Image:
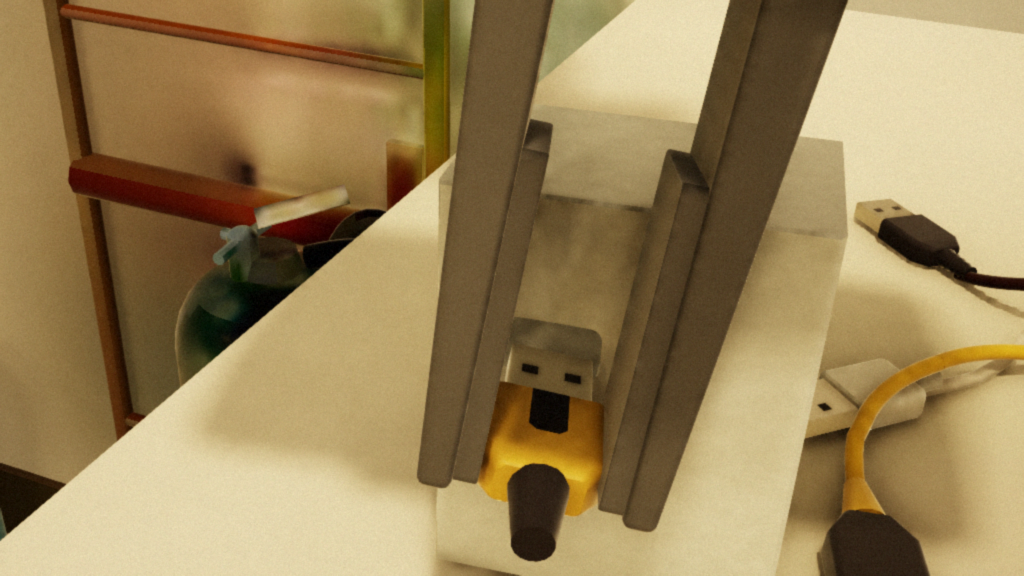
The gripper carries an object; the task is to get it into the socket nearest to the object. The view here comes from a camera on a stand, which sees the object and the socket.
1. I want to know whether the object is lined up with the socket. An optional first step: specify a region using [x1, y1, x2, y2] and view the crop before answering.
[260, 156, 680, 576]
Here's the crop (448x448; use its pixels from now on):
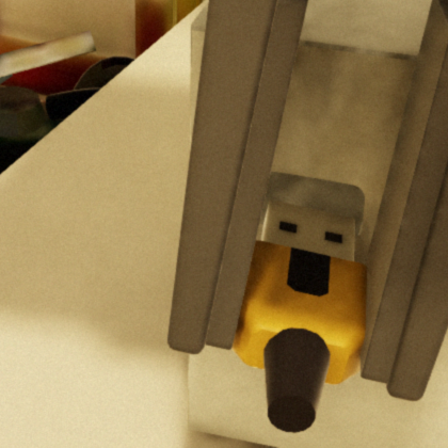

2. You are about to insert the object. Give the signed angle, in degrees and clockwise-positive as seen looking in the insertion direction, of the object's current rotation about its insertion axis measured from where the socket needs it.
+10°

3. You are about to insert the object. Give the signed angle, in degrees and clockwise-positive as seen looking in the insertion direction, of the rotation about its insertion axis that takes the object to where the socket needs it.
-10°

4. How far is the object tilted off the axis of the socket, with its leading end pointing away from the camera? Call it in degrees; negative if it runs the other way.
4

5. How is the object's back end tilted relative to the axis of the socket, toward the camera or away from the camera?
toward

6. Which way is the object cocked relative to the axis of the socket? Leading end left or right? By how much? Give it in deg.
8 degrees left

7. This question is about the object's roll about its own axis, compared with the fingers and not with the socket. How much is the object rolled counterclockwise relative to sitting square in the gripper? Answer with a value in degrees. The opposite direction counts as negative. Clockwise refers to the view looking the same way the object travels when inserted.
-1

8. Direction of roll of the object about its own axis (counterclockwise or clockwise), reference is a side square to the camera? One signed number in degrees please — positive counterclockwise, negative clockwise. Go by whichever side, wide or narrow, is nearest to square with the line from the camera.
-9
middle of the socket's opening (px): (300, 203)
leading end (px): (309, 221)
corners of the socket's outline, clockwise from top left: (240, 166), (366, 186), (360, 241), (238, 220)
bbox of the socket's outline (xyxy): [238, 166, 366, 241]
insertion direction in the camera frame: [0.24, -0.47, 0.85]
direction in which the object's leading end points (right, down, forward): [0.08, -0.47, 0.88]
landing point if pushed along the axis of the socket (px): (313, 210)
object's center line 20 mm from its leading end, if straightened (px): (274, 308)
